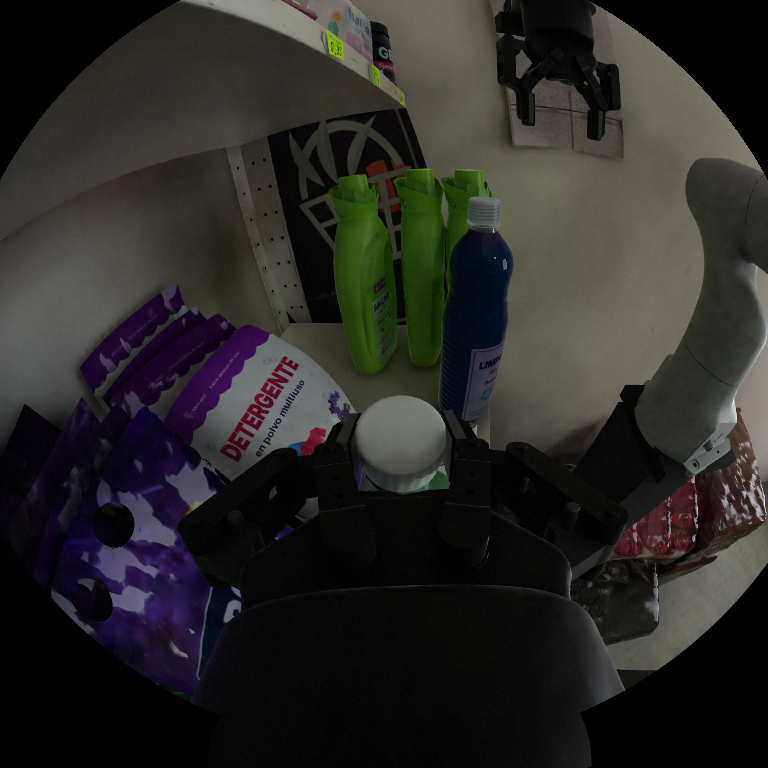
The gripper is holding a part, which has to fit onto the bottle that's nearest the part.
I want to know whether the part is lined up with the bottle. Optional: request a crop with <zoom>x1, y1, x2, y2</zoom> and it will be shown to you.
<zoom>330, 400, 470, 540</zoom>
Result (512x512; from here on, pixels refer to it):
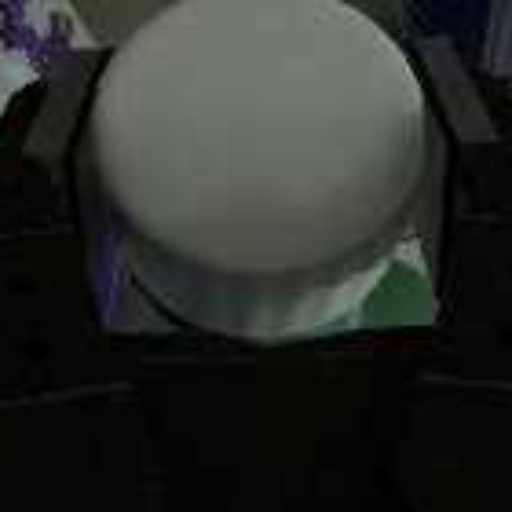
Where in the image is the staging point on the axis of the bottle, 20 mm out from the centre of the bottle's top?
[233, 162]
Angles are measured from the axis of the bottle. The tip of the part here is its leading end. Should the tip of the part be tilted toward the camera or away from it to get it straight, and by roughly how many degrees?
Toward the camera, 13.4°
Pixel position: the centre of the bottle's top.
[243, 233]
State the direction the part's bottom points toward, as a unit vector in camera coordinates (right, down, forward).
[0.04, 0.54, 0.84]
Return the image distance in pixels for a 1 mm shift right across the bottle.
6.4
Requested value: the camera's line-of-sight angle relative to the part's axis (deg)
18.9
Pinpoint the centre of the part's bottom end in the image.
[259, 206]
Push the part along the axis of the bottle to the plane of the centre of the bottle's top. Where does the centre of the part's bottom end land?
[262, 232]
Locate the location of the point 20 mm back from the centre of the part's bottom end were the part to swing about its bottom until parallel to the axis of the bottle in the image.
[250, 128]
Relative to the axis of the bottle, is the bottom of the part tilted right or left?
Left
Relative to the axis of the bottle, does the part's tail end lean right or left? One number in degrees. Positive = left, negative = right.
-2.2
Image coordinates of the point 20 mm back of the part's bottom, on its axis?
[260, 157]
